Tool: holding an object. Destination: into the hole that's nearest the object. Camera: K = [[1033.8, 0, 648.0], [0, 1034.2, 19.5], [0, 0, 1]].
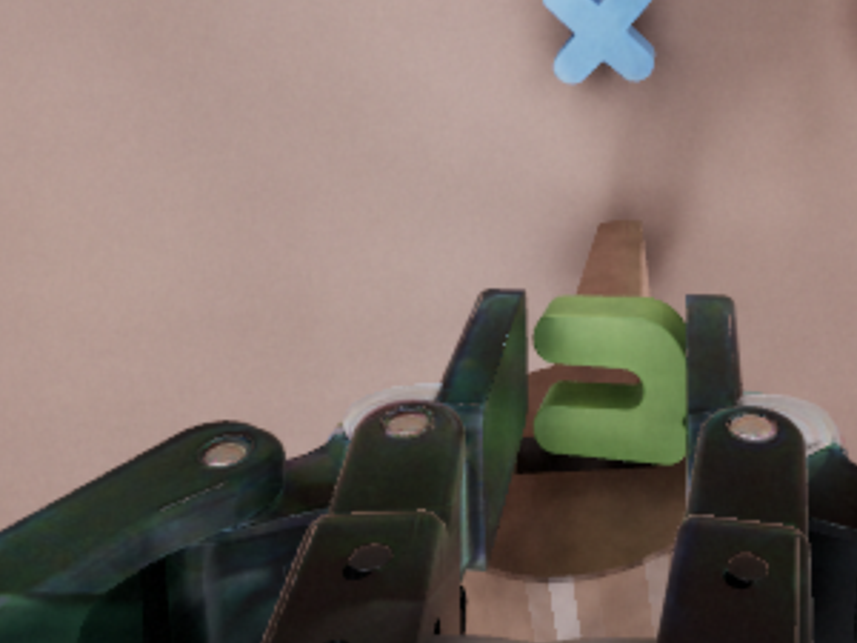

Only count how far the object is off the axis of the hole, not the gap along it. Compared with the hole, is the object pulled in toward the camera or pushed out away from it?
Pulled in

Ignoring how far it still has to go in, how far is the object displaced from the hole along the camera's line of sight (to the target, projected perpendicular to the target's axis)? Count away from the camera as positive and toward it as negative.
-8 mm

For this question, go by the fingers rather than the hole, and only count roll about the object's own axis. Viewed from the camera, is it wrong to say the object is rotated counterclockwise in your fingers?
Yes

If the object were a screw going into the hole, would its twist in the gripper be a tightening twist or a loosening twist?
It would be a tightening twist of 7 degrees.

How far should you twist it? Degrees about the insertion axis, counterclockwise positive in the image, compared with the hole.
+5

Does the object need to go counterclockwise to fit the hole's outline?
Yes

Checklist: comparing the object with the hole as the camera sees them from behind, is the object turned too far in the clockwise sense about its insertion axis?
Yes

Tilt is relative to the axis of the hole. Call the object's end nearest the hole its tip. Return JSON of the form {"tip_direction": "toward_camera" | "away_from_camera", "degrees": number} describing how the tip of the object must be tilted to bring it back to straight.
{"tip_direction": "away_from_camera", "degrees": 8}

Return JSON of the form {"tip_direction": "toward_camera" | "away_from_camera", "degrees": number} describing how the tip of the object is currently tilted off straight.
{"tip_direction": "toward_camera", "degrees": 8}

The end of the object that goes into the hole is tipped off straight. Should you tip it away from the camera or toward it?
away

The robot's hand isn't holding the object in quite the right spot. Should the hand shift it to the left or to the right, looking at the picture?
It should shift it to the left.

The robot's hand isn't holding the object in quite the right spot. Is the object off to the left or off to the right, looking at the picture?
It's off to the right.

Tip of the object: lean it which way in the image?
Right
